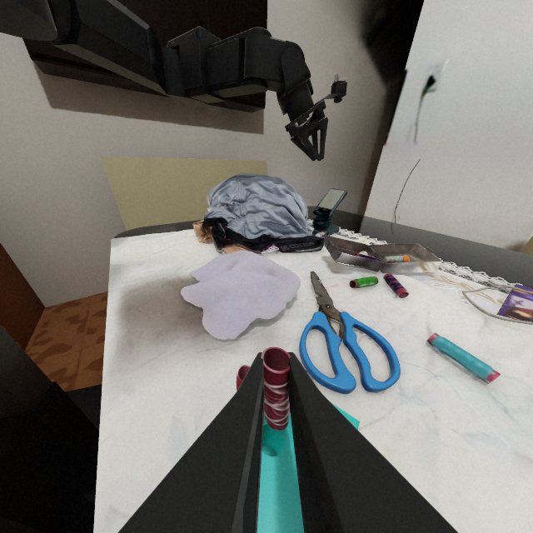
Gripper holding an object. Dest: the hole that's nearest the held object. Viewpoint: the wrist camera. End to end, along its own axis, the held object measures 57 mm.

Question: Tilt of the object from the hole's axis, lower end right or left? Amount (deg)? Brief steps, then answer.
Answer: Lower end at (276, 417)
50 mm back along its center line: (276, 367)
If it were straight, that would be at (282, 368)
The difference has a component of 5.7 px left
At about 2.03 px/mm, that's 5.7 / 2.03 = 2.8 mm
Its upper end leans asin(2.8 / 50) = 3° that way, so its lower end points right
=> 3° right
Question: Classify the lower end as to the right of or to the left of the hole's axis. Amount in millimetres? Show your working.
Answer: Lower end at (276, 417), hole at (270, 439)
Gap along the axis ≈ 10.9 mm
Pushed straight in, it lands at (275, 425)
Its miss has a component of 4.0 px right
Scale that way ≈ 1.59 px/mm
Offset = 4.0 / 1.59 = 2.5 mm
=> 2.5 mm right
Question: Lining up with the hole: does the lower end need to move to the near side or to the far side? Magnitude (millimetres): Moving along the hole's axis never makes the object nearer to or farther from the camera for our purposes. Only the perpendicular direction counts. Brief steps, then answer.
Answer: Lower end at (276, 417), hole at (270, 439)
Gap along the axis ≈ 10.9 mm
Pushed straight in, it lands at (275, 425)
Its miss has a component of 15.3 px to the far side
Scale that way ≈ 1.95 px/mm
Offset = 15.3 / 1.95 = 7.8 mm
=> 7.8 mm to the near side
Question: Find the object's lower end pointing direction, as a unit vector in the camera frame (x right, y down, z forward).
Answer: [0.03, 0.88, 0.48]
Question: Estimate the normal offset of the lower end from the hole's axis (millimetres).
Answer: 8.2
